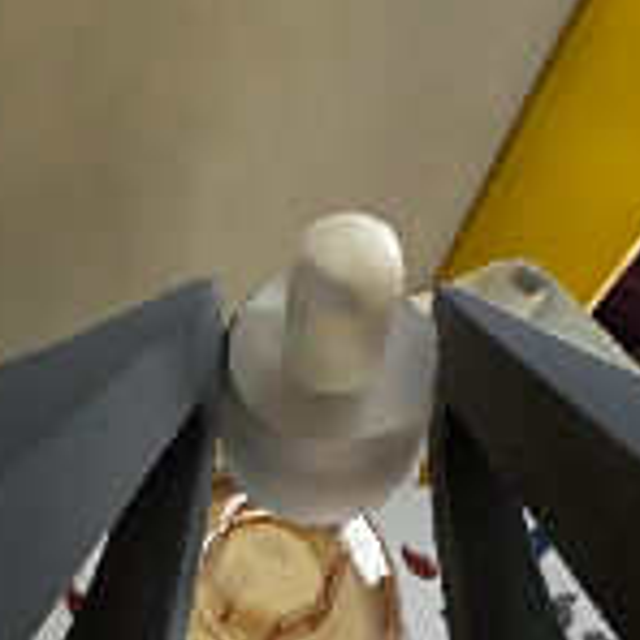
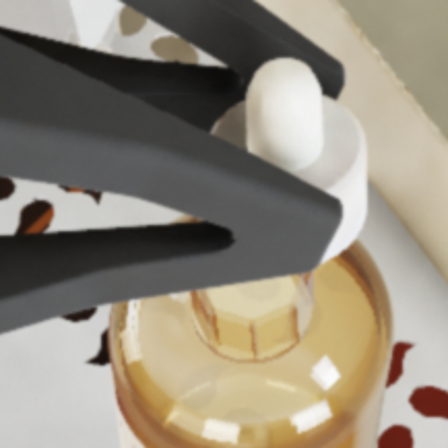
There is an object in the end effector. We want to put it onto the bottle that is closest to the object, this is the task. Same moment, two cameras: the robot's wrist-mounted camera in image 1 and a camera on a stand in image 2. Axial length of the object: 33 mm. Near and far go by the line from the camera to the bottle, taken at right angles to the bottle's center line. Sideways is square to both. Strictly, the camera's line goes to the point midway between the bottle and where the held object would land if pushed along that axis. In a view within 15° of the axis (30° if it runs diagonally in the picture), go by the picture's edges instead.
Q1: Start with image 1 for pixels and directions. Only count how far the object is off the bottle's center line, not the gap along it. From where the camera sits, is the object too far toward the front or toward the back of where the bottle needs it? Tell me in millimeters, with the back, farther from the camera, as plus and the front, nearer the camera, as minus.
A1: +6 mm
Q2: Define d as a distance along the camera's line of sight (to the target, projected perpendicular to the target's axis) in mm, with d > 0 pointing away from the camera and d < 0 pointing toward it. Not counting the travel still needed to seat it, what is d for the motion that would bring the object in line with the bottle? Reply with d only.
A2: -6
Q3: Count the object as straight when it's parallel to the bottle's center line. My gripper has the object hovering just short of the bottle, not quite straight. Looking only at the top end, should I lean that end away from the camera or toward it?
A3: Away from the camera.
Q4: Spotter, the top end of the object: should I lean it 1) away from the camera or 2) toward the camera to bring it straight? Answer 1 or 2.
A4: 1
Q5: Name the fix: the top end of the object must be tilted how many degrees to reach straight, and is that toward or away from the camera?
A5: 7 degrees away from the camera
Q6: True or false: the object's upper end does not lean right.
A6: true
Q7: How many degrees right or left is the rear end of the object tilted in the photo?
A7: 9° left.
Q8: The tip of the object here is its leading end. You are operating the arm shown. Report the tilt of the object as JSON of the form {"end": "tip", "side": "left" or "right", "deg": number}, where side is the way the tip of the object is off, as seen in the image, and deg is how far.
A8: {"end": "tip", "side": "right", "deg": 9}
